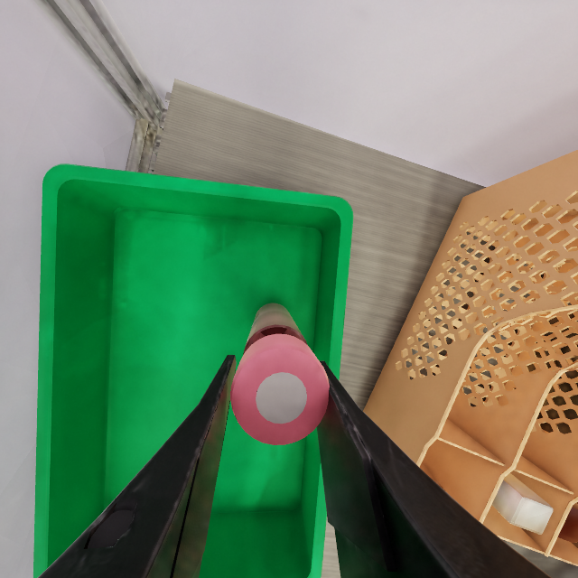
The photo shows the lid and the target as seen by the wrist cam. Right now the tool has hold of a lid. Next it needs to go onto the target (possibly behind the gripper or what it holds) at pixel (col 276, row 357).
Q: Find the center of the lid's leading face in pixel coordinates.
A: (278, 374)
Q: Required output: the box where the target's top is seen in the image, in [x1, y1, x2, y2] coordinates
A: [243, 324, 309, 390]
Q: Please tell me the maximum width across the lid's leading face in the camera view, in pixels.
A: 83
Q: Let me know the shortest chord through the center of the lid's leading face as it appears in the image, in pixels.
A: 79
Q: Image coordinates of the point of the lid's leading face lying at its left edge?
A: (237, 380)
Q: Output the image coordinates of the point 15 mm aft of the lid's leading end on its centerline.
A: (280, 387)
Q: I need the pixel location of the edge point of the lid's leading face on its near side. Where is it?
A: (274, 334)
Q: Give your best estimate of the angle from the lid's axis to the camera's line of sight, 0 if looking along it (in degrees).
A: 22
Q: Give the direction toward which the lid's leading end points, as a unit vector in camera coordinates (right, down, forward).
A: [-0.10, 0.01, 1.00]
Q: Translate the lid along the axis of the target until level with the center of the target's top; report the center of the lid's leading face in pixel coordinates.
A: (277, 363)
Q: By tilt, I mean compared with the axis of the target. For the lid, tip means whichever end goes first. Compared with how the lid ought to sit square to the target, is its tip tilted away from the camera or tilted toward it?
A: Away from the camera
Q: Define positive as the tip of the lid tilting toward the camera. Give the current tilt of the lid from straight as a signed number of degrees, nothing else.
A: -3
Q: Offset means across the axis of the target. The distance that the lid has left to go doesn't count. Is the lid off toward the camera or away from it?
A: away
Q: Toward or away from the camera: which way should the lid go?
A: Toward the camera
